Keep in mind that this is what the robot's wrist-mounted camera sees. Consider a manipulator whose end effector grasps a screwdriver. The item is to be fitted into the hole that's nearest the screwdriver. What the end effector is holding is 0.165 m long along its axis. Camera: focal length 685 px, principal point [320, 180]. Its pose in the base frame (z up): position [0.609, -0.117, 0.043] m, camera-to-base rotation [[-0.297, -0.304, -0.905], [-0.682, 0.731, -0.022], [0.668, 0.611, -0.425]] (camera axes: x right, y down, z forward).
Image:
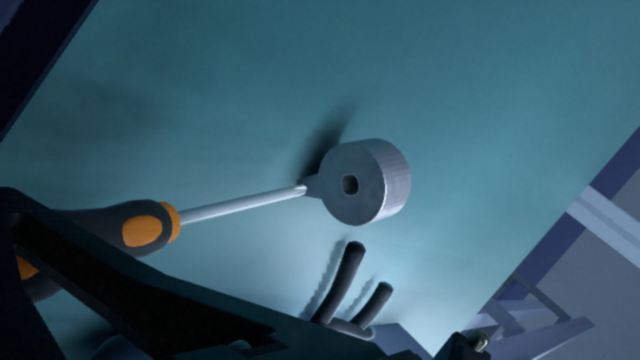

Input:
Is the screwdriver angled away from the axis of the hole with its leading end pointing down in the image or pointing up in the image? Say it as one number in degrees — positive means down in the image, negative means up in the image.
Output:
0

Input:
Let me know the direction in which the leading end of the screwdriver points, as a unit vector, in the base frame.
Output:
[-0.90, -0.41, -0.13]

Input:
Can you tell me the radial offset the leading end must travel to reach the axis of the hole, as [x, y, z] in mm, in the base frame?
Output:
[1.6, -2.5, 6.3]

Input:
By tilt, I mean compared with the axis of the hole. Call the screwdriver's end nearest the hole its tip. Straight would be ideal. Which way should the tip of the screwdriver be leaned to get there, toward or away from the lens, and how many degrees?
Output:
Toward the lens, 11°

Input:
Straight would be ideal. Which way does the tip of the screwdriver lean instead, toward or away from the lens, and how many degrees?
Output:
Away from the lens, 11°

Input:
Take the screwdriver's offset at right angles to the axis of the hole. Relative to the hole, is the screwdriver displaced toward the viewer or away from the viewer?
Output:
Away from the viewer

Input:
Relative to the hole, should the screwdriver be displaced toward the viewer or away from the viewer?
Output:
Toward the viewer

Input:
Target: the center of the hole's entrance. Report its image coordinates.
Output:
[350, 184]

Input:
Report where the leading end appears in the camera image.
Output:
[305, 188]

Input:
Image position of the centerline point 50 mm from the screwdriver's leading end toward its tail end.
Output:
[228, 206]

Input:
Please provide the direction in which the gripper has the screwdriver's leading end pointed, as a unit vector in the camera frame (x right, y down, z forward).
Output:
[0.47, -0.10, 0.88]

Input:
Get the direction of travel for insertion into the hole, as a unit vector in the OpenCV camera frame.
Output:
[0.62, -0.15, 0.77]

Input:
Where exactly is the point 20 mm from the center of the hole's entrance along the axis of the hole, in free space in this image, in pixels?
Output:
[318, 193]

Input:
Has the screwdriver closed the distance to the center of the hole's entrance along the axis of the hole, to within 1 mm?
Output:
No

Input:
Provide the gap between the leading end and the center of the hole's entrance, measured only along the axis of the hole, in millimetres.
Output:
19.2 mm

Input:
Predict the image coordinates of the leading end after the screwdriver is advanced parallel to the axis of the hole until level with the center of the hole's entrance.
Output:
[336, 181]

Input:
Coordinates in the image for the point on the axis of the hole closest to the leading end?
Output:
[319, 192]

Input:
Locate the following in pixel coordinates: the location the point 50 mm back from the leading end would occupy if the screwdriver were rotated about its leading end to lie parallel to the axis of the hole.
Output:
[205, 212]
